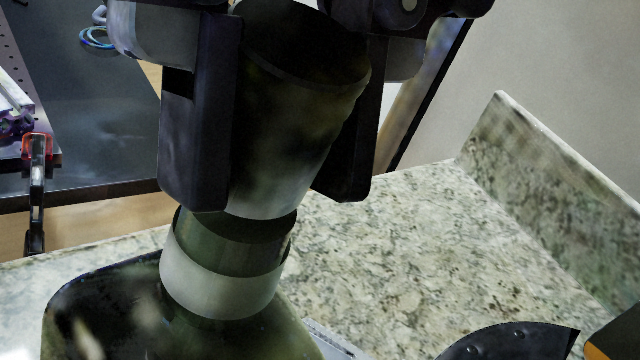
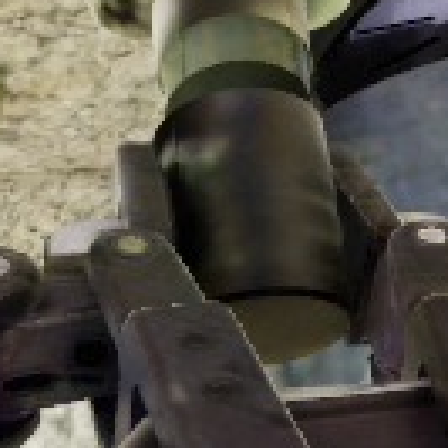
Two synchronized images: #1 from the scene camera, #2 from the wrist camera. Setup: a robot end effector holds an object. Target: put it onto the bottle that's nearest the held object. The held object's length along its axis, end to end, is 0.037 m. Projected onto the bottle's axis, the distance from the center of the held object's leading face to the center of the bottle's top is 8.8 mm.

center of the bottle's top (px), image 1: (243, 201)
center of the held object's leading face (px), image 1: (244, 169)
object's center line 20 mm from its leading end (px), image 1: (273, 104)
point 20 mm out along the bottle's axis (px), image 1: (264, 137)
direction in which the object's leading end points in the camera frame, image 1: [-0.38, 0.68, 0.63]
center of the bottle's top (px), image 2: (238, 111)
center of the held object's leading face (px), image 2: (238, 140)
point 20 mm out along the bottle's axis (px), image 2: (246, 199)
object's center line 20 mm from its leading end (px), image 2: (249, 239)
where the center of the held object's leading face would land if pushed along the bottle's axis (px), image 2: (234, 103)
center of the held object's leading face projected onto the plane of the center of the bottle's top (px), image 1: (236, 195)

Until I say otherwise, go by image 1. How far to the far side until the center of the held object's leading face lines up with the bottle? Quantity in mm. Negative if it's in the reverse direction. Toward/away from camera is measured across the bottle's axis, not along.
-1

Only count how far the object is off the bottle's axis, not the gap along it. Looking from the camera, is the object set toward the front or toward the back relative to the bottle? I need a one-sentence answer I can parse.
It is set toward the back.

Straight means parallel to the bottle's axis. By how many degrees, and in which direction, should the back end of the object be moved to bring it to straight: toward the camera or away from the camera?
2°, away from the camera

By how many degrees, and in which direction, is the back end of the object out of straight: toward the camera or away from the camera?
2°, toward the camera

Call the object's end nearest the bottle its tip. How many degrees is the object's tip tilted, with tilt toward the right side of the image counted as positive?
-5°

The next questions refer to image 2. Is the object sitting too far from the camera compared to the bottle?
No

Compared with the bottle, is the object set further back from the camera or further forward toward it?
Further forward
